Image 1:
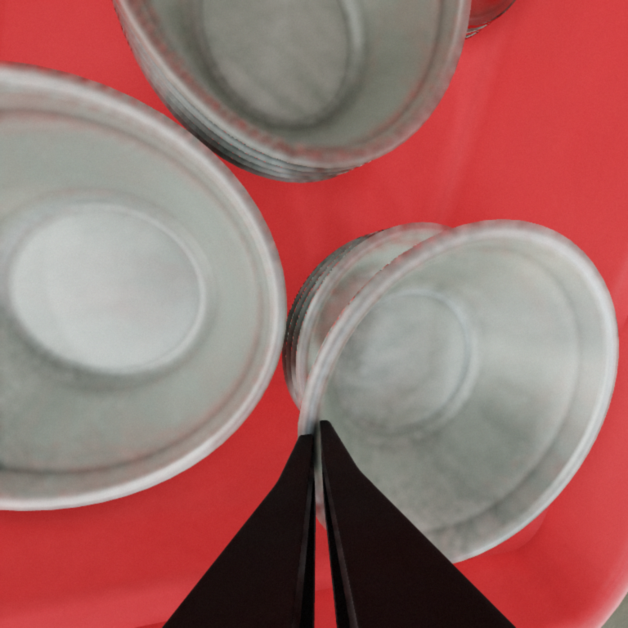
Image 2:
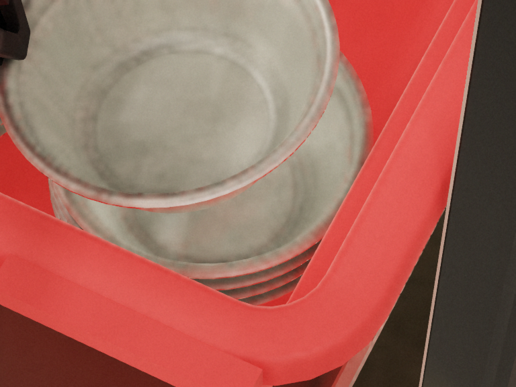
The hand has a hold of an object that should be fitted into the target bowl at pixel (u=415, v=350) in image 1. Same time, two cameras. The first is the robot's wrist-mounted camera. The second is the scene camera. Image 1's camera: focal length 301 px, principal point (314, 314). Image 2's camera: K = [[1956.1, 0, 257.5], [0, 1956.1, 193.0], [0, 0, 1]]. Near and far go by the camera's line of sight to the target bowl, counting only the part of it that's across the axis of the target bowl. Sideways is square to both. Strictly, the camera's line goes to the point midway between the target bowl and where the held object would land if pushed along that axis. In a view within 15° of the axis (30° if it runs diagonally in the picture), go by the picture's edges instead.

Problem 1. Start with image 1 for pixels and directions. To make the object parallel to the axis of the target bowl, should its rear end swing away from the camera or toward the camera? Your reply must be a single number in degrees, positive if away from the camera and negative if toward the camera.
4.6

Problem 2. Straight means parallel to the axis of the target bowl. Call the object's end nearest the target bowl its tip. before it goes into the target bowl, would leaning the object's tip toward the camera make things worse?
no

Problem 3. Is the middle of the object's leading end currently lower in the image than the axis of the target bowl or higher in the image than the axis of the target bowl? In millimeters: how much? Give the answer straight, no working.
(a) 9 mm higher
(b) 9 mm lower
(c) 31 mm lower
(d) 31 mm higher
b

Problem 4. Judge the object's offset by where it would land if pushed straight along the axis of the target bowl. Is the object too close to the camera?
Yes.

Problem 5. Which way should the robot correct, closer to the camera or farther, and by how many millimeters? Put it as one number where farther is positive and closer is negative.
+8 mm
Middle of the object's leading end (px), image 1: (404, 363)
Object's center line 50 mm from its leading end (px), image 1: (471, 408)
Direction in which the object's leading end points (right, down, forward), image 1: [-0.26, -0.22, 0.94]
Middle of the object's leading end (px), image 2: (181, 125)
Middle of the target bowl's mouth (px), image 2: (209, 129)
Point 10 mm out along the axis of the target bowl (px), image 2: (208, 118)
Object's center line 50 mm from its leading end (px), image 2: (166, 62)
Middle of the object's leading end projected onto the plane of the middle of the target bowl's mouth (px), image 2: (182, 132)
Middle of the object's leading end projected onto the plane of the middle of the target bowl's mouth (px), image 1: (398, 359)

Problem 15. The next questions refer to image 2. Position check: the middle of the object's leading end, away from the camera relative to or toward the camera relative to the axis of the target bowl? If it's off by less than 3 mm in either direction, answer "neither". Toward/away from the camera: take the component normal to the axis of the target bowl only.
neither
